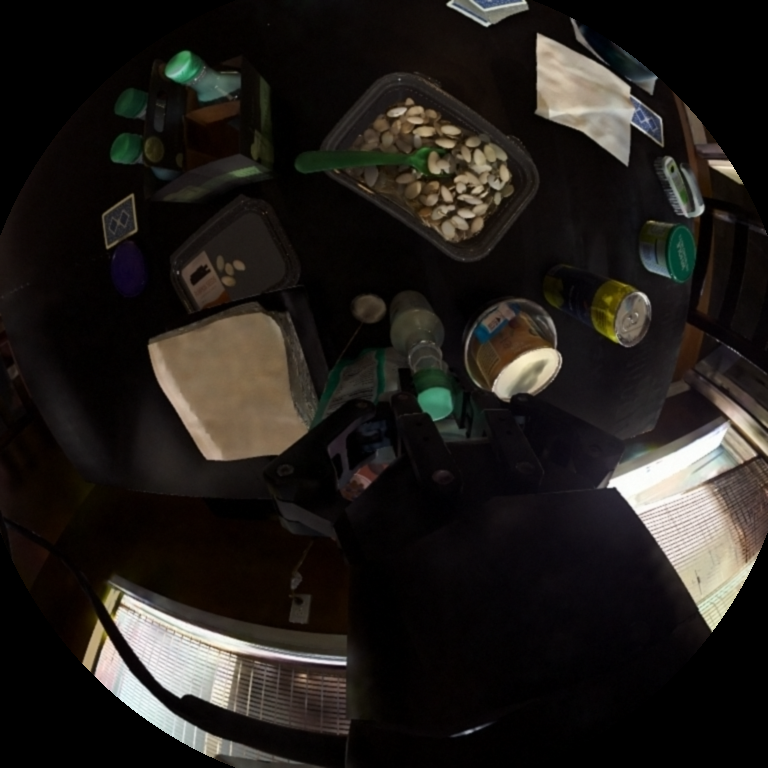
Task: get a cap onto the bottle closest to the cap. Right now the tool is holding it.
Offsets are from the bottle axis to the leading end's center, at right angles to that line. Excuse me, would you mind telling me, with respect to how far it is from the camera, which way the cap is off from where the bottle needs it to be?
Too near the camera
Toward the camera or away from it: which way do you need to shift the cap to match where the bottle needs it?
Away
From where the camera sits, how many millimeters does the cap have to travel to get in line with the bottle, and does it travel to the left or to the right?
2 mm, to the right
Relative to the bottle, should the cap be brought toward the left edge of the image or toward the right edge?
It should be brought toward the right edge.
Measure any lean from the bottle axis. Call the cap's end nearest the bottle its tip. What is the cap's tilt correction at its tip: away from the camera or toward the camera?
The tip needs 5° away from the camera.
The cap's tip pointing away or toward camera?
toward
